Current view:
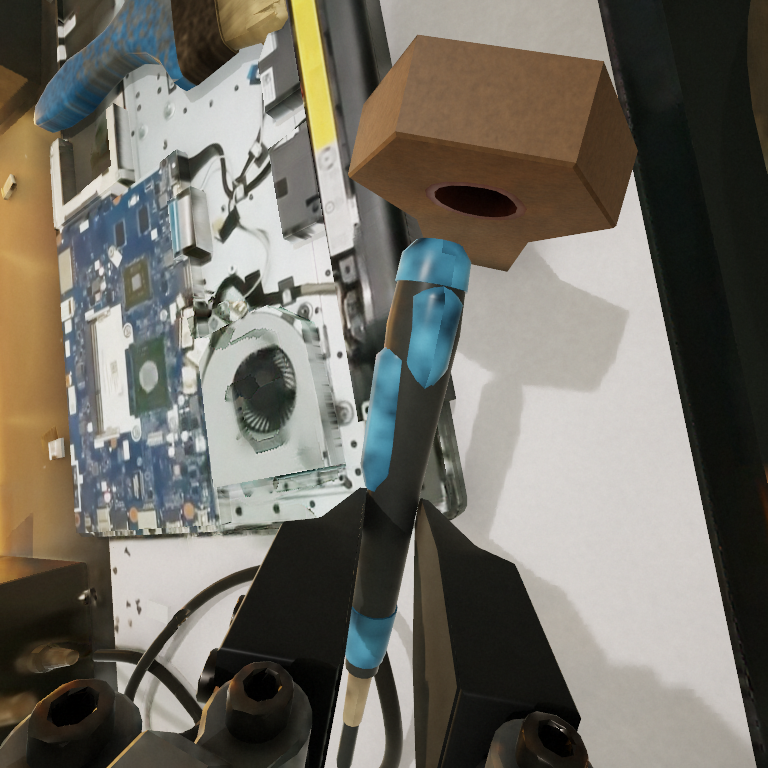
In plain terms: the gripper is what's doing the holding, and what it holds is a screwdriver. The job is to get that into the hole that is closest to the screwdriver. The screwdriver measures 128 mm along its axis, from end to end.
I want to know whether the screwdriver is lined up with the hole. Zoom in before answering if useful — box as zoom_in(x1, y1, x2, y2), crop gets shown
zoom_in(220, 90, 620, 490)
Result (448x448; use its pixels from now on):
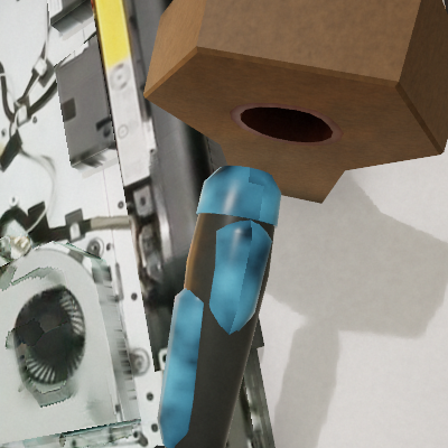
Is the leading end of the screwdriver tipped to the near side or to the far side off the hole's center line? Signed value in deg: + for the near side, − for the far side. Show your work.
Leading end at (245, 172)
50 mm back along its center line: (198, 427)
If it were straight, that would be at (183, 425)
The difference has a component of 1.4 px to the far side
At about 1.46 px/mm, that's 1.4 / 1.46 = 1.0 mm
Its rear end leans asin(1.0 / 50) = 1° that way, so its leading end points to the near side
So: +1
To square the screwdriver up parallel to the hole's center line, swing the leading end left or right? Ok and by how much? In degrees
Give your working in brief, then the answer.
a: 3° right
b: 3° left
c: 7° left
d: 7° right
Leading end at (245, 172)
50 mm back along its center line: (198, 427)
If it were straight, that would be at (183, 425)
The difference has a component of 15.1 px right
At about 5.05 px/mm, that's 15.1 / 5.05 = 3.0 mm
Its rear end leans asin(3.0 / 50) = 3° that way, so its leading end points left
So: a
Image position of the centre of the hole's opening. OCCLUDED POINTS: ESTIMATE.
(286, 125)
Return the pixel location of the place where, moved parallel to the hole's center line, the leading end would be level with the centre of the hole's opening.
(258, 119)
